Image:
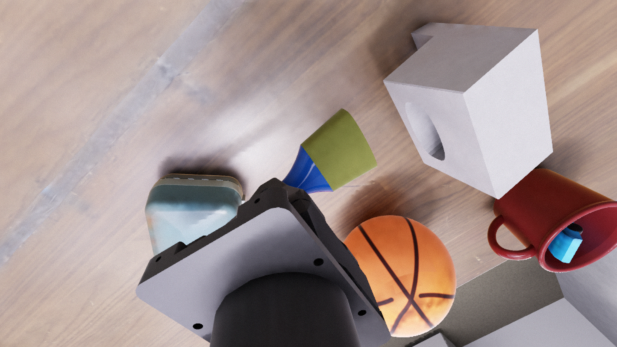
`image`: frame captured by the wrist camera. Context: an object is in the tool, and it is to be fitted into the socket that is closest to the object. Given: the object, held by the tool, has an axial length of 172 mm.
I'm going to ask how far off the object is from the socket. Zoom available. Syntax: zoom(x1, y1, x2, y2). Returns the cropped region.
zoom(280, 20, 490, 230)
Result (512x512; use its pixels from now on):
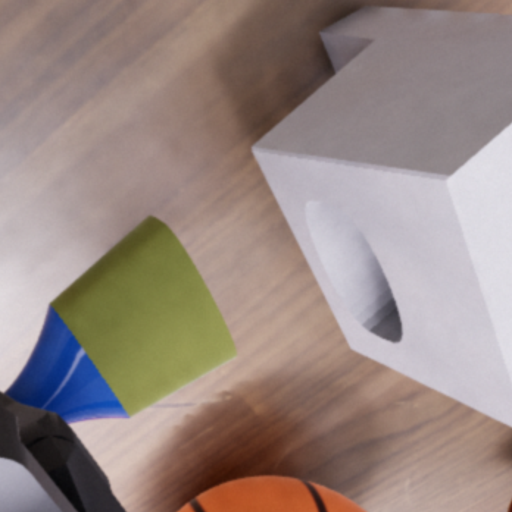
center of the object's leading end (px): [193, 289]
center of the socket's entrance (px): [354, 275]
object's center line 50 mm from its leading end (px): [60, 387]
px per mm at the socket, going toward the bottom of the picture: 3.5
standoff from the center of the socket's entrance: 36.9 mm
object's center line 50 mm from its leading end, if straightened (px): [68, 398]
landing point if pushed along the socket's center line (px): [285, 210]
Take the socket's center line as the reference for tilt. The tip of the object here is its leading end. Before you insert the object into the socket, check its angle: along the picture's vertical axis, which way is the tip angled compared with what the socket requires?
Down
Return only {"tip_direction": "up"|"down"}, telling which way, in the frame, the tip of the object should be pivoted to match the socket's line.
{"tip_direction": "up"}
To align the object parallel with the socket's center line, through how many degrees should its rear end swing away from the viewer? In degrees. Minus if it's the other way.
0
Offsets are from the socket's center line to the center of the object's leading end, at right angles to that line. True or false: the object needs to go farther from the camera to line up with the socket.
False
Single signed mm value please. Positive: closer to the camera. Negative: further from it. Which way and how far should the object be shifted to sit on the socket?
3.6
